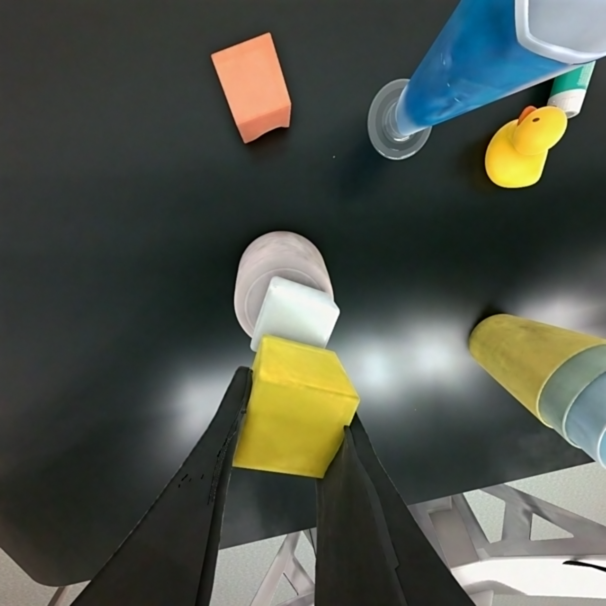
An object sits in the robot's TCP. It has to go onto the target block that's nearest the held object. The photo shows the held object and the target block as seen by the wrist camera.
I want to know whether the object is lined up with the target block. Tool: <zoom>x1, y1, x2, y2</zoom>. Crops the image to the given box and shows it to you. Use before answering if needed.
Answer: <zoom>150, 240, 380, 470</zoom>
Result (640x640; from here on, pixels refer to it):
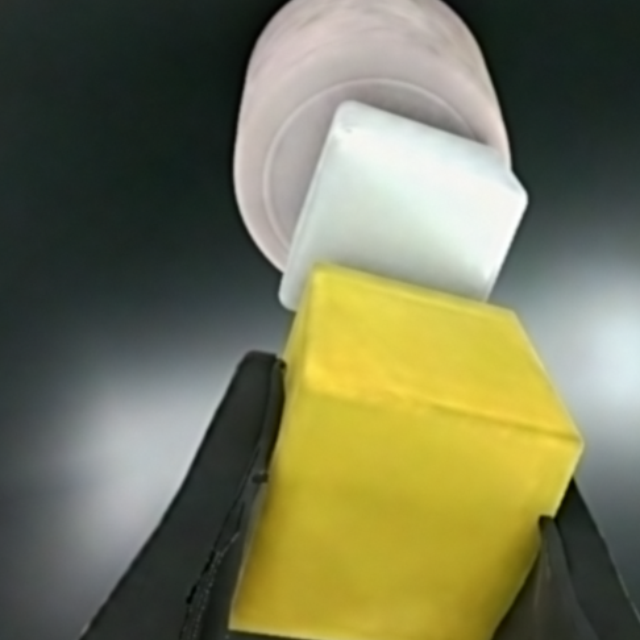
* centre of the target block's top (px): [404, 255]
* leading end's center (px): [384, 377]
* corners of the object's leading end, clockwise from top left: [313, 257], [514, 309], [447, 482], [255, 444]
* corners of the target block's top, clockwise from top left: [337, 133], [533, 197], [461, 361], [277, 311]
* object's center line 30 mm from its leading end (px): [400, 513]
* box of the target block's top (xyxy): [277, 133, 533, 361]
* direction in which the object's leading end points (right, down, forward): [-0.12, -0.27, 0.96]
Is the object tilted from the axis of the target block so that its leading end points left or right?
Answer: left
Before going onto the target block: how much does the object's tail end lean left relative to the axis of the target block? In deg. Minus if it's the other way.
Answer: -2
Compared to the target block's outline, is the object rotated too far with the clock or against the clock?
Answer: against
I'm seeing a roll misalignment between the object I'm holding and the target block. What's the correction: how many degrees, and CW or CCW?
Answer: 2° CW
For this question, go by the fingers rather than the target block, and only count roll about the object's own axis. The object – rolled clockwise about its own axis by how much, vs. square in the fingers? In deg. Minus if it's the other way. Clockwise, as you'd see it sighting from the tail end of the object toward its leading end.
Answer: 0
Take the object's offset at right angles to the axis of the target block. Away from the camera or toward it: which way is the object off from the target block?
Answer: away
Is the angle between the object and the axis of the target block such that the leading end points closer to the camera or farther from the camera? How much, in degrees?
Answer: farther, 3 deg
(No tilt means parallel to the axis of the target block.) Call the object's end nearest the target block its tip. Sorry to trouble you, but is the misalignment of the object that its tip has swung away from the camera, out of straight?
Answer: Yes
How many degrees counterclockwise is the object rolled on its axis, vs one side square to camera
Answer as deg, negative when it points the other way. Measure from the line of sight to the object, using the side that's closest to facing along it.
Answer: -23
